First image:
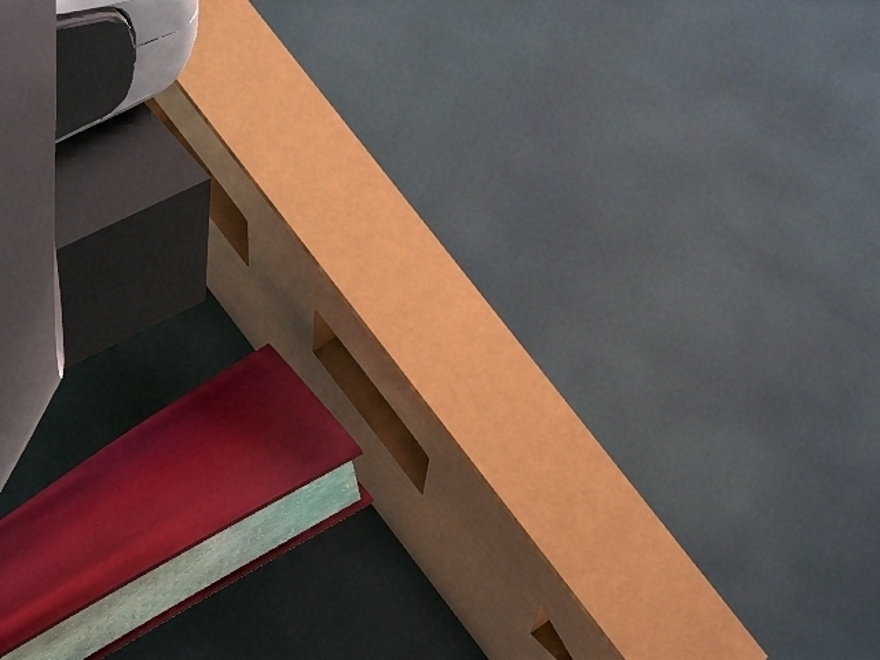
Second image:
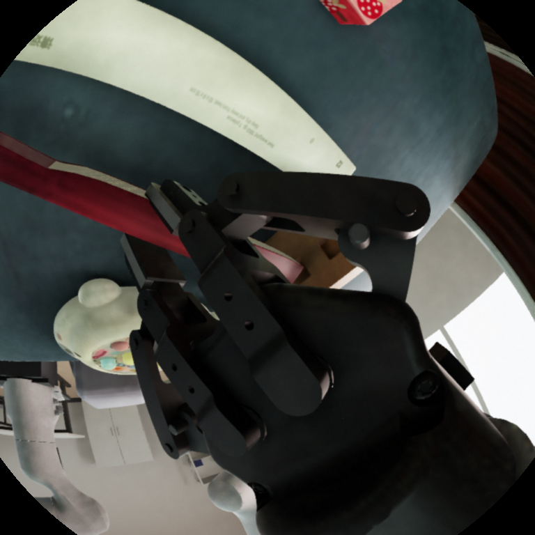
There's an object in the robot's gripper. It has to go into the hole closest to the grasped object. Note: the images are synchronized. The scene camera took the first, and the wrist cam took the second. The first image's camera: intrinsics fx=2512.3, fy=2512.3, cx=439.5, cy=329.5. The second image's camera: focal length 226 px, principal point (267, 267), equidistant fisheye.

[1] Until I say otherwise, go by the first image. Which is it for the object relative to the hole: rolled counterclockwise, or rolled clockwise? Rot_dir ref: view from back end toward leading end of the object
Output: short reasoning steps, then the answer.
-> Across its leading end, its midline runs from (275, 369) to (369, 474)
Matched to the hole, that would run from (274, 357) to (370, 486)
So it's rolled about 18° counterclockwise
=> counterclockwise
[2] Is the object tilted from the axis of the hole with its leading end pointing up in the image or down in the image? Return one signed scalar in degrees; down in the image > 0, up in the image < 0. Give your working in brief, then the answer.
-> Leading end at (321, 421)
50 mm back along its center line: (104, 562)
If it were straight, that would be at (106, 566)
The difference has a component of 4.2 px up in the image
At about 5.3 px/mm, that's 4.2 / 5.3 = 0.8 mm
Its back end leans asin(0.8 / 50) = 1° that way, so its leading end points down in the image
=> 1
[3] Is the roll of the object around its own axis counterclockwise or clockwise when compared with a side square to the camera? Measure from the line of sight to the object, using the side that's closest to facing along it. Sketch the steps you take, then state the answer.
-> Across its leading end, its midline runs from (275, 369) to (369, 474)
Square to the camera, that would run from (276, 351) to (367, 491)
So it's rolled about 33° counterclockwise
=> counterclockwise
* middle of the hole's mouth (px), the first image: (369, 402)
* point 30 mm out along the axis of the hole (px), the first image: (243, 487)
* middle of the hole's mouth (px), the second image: (290, 277)
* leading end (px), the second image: (287, 275)
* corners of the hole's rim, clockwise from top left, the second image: (271, 278), (299, 256), (311, 275), (281, 297)
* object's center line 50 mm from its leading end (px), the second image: (256, 262)
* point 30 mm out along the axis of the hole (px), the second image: (274, 270)
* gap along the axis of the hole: 10.3 mm
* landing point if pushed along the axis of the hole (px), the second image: (292, 278)
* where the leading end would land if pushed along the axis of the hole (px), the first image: (364, 392)
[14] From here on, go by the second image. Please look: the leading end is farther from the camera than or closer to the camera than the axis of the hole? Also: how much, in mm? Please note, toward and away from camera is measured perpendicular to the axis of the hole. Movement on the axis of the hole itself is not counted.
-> closer, 2.7 mm
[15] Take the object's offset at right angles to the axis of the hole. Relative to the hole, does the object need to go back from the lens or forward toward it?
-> Back from the lens, 2.7 mm.
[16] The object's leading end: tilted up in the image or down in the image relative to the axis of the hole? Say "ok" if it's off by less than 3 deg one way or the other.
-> ok
